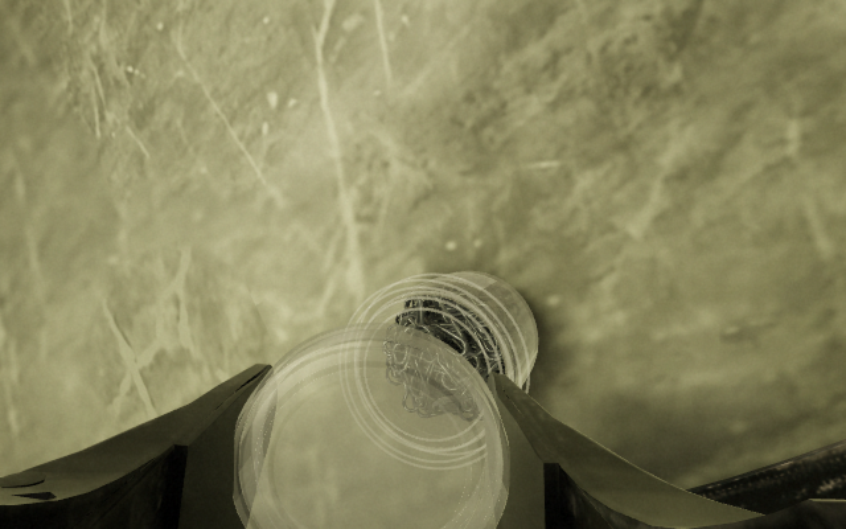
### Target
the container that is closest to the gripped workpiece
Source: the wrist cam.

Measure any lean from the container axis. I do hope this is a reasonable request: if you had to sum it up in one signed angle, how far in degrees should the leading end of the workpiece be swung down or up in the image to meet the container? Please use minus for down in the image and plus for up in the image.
-3°
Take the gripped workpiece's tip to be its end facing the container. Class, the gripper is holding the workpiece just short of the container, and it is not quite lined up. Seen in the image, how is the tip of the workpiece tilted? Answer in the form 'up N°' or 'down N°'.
up 3°
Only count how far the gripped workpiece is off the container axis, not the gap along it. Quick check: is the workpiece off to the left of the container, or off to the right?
It's off to the right.
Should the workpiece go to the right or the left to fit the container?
It should go to the left.
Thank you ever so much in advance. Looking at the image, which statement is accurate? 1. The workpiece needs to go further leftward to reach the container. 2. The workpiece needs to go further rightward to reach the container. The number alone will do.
1
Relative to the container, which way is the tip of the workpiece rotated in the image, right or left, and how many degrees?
Left, 21 degrees
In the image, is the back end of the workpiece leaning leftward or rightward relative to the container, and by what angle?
Rightward, 21°
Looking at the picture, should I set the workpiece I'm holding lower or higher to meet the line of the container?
higher
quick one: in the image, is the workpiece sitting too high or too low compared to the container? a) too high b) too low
b
